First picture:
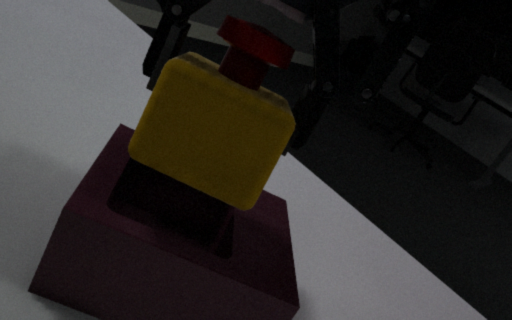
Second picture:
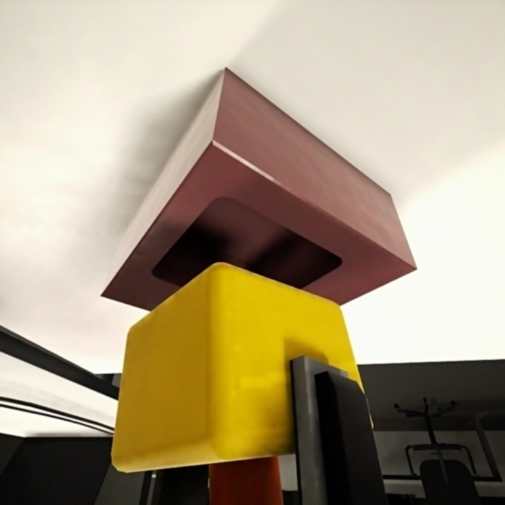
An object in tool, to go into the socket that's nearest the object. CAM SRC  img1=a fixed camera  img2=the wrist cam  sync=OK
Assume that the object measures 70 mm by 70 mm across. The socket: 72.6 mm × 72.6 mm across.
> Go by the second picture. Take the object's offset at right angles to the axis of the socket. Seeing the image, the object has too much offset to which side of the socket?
The left
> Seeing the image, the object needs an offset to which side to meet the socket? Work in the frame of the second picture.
The right
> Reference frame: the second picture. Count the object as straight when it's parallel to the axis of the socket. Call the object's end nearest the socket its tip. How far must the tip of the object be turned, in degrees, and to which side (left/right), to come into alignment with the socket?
7 degrees, right
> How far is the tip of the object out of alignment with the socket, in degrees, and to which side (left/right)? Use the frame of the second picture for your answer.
7 degrees, left
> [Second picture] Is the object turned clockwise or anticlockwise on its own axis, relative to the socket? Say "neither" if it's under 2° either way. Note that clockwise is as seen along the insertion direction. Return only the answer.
clockwise
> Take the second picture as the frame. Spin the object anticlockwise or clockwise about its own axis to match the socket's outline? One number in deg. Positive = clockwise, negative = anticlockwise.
-5
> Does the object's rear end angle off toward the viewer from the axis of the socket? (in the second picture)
no
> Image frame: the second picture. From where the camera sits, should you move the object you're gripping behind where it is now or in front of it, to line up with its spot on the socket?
Behind
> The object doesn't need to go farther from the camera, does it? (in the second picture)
Yes, it does.
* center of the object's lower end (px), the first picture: (194, 168)
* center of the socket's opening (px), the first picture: (178, 202)
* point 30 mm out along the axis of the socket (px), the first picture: (199, 160)
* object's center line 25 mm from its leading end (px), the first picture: (213, 129)
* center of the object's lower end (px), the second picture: (234, 312)
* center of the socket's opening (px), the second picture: (243, 268)
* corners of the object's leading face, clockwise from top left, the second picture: (131, 323), (217, 256), (337, 300), (243, 343)
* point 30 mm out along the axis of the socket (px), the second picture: (240, 323)
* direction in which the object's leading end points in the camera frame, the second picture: [-0.09, -0.83, 0.55]
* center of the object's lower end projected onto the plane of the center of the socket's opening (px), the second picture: (237, 264)
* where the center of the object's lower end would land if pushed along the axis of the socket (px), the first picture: (175, 205)
